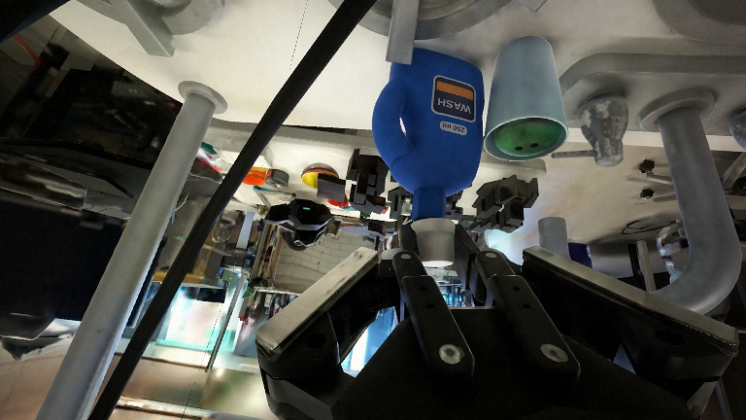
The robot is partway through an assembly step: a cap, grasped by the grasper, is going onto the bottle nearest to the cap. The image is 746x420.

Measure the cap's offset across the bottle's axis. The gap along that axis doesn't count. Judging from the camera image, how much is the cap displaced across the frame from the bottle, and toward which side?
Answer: 2.5 mm toward the right

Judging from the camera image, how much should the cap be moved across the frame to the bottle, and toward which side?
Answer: 2.5 mm toward the left
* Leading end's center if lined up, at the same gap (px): (427, 226)
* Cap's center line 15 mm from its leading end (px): (433, 249)
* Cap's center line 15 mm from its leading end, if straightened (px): (430, 249)
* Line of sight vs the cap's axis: 73.0 deg

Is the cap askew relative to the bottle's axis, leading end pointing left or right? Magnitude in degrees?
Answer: 6.9 deg left

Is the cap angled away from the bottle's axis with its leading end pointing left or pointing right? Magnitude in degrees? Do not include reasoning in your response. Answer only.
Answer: 6.9 deg left
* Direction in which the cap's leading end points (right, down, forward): [0.01, -0.94, 0.35]
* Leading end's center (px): (432, 224)
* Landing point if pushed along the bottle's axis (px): (432, 219)
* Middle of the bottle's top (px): (428, 221)
